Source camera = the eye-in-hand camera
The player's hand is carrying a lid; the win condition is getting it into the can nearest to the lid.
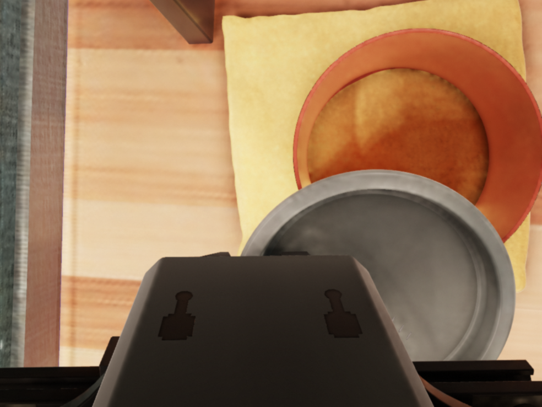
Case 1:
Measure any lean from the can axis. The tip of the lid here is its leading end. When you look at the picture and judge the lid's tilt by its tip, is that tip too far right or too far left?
The tip is too far left.

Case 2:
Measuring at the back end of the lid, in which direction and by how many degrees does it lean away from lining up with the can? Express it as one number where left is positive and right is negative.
-4°

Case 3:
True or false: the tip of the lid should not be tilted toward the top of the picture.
True

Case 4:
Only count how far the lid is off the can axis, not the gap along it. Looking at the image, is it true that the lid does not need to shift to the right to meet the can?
No

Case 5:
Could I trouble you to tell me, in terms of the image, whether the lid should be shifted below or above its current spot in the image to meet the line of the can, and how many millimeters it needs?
Above, 35.1 mm

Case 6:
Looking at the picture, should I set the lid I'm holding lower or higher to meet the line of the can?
higher

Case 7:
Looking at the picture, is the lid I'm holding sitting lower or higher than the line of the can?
lower
